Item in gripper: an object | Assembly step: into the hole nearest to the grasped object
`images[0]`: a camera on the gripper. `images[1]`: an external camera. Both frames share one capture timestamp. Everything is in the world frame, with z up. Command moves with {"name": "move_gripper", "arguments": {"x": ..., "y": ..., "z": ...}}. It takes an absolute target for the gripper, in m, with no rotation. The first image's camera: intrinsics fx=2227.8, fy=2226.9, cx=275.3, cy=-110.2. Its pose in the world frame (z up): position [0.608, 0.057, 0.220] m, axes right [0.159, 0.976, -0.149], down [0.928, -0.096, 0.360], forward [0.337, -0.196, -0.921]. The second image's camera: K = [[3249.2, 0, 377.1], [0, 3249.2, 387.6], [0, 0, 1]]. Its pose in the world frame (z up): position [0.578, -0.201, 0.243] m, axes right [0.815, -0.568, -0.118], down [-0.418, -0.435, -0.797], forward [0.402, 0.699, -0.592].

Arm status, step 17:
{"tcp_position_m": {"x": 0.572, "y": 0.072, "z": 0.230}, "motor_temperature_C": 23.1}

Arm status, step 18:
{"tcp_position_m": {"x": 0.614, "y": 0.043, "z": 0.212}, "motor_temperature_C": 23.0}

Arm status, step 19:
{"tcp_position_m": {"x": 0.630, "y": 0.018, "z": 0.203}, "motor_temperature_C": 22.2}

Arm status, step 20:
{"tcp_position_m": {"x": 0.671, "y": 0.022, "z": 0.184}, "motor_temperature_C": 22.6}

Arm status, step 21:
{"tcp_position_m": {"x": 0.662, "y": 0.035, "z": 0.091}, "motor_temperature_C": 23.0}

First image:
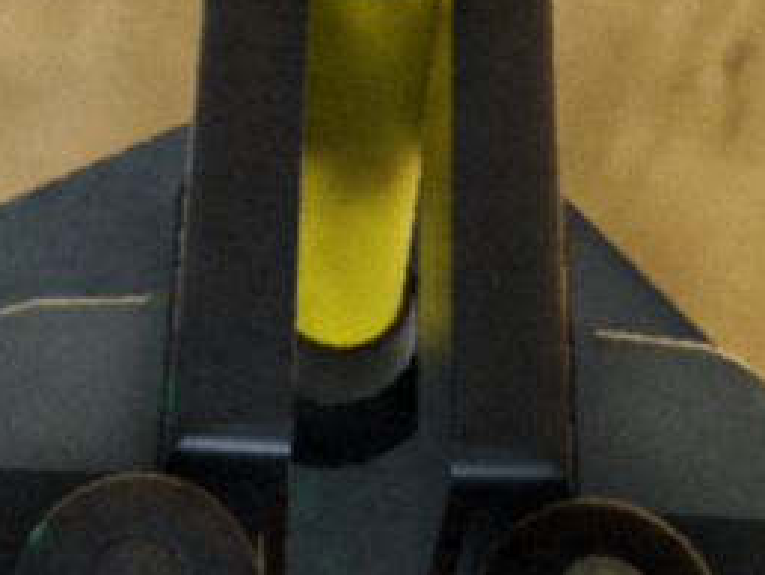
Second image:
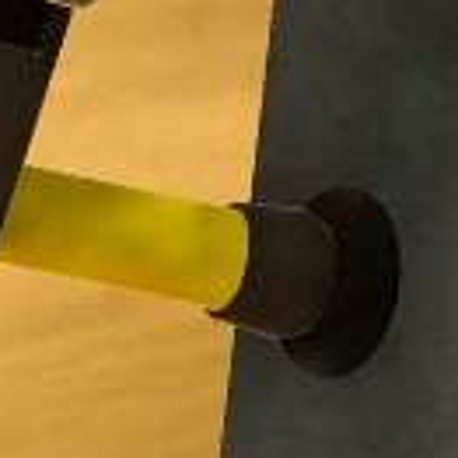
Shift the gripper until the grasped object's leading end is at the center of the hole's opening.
{"name": "move_gripper", "arguments": {"x": 0.665, "y": 0.035, "z": 0.089}}
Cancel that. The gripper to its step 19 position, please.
{"name": "move_gripper", "arguments": {"x": 0.630, "y": 0.018, "z": 0.203}}
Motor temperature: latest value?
23.0 C
